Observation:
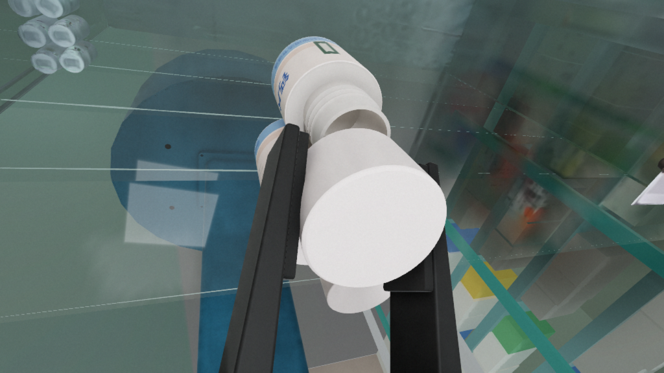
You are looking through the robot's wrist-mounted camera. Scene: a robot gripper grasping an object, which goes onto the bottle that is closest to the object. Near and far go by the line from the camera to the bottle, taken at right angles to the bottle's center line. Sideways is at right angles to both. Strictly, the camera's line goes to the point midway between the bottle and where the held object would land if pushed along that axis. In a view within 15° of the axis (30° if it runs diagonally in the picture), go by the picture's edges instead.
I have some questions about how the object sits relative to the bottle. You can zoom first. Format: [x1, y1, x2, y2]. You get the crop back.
[230, 50, 450, 270]
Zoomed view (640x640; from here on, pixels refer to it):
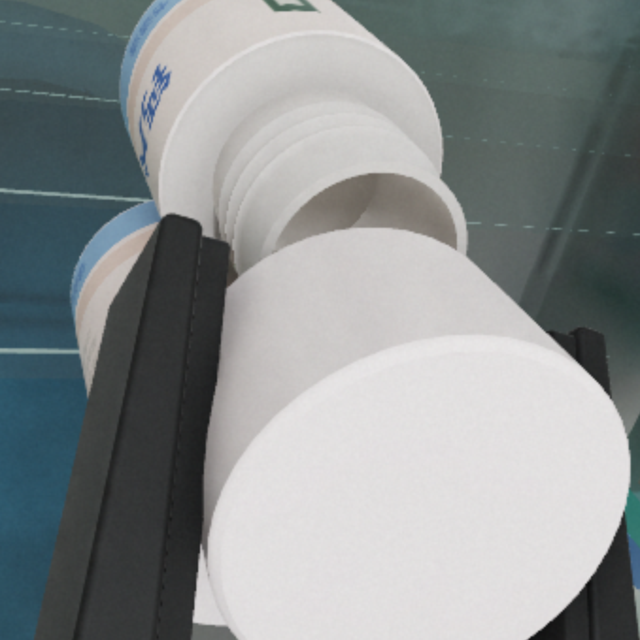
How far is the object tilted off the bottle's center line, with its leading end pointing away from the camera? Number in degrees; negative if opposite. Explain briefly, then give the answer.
If it were straight, the object would be seen about 42° from end-on
It's seen about 35° from end-on
Its rear end leans 42 - 35 = 7° nearer to the camera, so its leading end points further from the camera
Answer: 7
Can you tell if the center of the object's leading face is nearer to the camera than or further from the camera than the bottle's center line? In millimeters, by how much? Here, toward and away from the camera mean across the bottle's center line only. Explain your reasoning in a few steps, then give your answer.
Leading end at [349, 393], bottle at [364, 266]
Gap along the axis ≈ 9.6 mm
Pushed straight on, it lands at [324, 347]
Its miss has a component of 47.3 px further from the camera
Scale that way ≈ 6.61 px/mm
Offset = 47.3 / 6.61 = 7.2 mm
Answer: 7.2 mm further
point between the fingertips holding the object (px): [356, 323]
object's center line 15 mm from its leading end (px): [390, 467]
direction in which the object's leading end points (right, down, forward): [-0.23, -0.50, 0.84]
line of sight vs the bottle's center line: 36°
